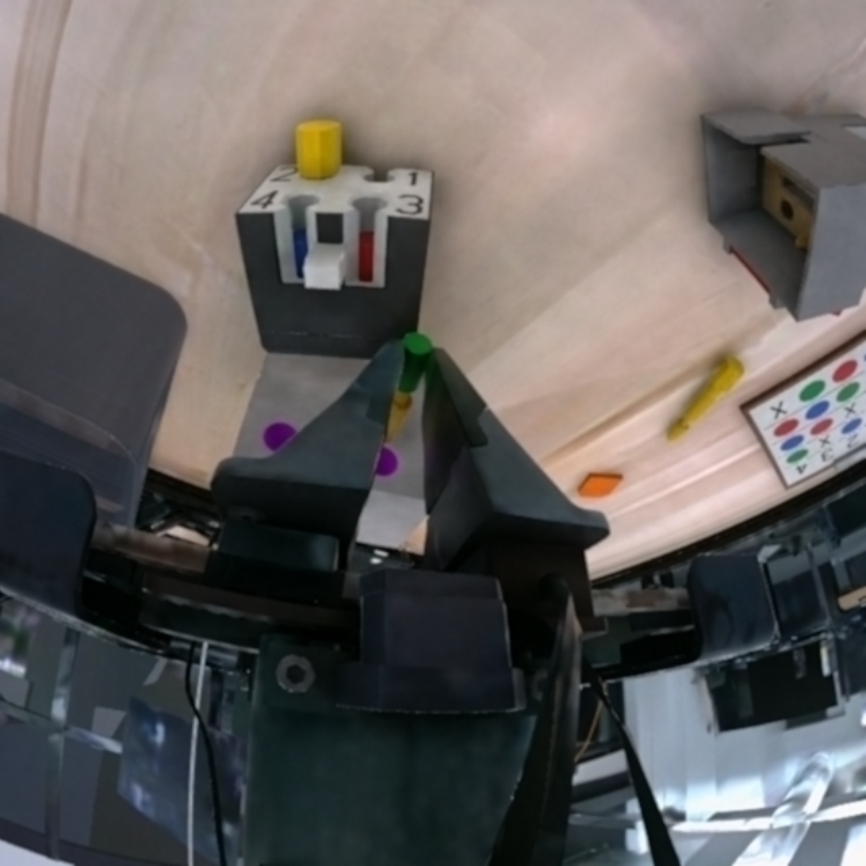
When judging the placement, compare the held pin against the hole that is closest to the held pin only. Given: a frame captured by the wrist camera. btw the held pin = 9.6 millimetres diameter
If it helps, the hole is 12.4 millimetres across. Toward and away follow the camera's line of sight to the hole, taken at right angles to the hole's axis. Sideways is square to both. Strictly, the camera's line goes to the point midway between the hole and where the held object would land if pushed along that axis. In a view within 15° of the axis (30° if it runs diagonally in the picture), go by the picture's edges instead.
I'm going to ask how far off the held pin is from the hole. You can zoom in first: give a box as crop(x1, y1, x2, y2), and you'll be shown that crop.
crop(340, 380, 480, 520)
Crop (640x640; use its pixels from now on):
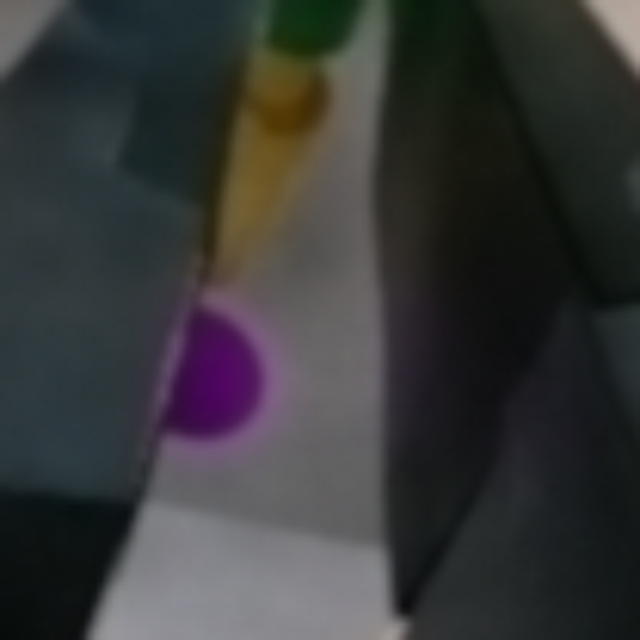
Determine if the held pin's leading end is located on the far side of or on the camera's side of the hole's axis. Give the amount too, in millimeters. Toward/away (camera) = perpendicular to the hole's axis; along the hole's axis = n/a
Far side, 9.1 mm
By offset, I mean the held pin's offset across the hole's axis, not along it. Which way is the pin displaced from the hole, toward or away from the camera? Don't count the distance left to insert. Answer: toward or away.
away
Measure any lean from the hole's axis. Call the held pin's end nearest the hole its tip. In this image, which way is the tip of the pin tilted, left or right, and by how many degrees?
Right, 6 degrees
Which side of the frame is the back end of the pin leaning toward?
Left
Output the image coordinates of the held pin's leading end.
(215, 280)
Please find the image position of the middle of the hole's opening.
(189, 370)
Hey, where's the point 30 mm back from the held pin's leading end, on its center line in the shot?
(281, 66)
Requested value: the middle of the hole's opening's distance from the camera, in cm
17.3 cm
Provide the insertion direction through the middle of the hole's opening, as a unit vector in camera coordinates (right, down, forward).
[-0.36, 0.53, 0.77]
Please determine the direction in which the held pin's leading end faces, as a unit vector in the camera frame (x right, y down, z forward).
[-0.25, 0.56, 0.79]
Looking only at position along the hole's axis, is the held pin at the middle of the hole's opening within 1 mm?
Yes
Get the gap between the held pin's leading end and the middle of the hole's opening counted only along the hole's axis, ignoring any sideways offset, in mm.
0.8 mm
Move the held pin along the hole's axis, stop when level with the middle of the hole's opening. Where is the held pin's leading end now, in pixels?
(213, 285)
